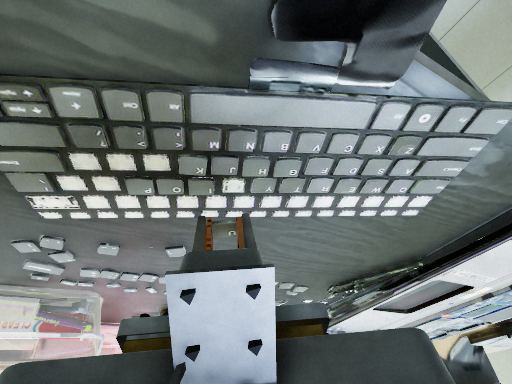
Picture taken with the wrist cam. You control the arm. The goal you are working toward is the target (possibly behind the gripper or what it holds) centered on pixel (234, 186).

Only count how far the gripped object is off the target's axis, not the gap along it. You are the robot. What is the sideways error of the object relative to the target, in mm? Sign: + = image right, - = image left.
-7 mm
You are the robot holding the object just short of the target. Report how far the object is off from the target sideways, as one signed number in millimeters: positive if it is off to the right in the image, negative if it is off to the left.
-7 mm
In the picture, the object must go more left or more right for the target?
More right
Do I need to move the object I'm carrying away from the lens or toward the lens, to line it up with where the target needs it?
I need to move it away from the lens.
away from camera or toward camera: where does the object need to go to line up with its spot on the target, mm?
away from camera, 5 mm
